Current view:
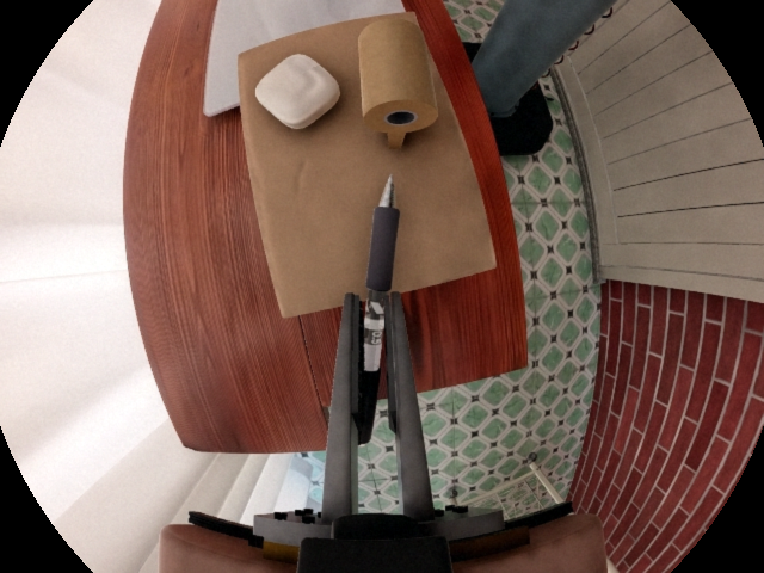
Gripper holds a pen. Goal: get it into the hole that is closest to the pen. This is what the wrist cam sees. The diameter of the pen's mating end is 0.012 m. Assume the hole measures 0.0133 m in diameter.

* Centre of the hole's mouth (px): (400, 118)
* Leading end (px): (391, 173)
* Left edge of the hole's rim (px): (386, 119)
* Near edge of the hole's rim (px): (400, 111)
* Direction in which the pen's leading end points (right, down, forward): [0.11, -0.98, -0.18]
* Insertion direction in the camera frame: [-0.07, -0.99, -0.11]
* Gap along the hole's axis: 2.92 cm
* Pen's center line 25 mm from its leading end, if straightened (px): (395, 227)
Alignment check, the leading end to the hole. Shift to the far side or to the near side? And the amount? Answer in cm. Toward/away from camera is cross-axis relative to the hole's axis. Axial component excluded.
0.15 cm to the far side
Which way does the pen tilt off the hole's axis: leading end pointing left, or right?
Right
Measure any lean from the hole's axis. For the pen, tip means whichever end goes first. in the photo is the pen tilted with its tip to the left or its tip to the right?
right
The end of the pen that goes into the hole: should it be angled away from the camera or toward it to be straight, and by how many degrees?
Away from the camera, 3°
